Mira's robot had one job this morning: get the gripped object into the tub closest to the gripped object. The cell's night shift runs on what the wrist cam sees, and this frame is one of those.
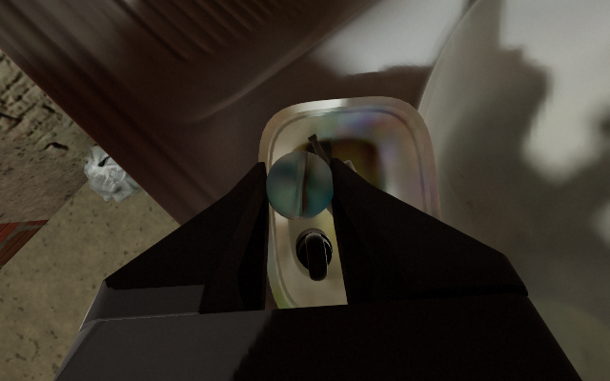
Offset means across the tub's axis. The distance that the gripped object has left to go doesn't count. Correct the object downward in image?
Yes

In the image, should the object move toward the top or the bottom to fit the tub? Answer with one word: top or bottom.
bottom

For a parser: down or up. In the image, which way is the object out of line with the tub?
up

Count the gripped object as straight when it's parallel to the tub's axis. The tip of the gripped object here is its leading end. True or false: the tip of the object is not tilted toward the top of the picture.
True

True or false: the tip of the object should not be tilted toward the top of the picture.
False

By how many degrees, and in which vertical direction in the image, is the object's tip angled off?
4° down

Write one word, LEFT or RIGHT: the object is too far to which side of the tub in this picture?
LEFT

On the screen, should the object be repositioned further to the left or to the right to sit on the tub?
It should be repositioned further to the right.

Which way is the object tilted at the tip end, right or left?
Left

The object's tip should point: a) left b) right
b

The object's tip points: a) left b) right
a
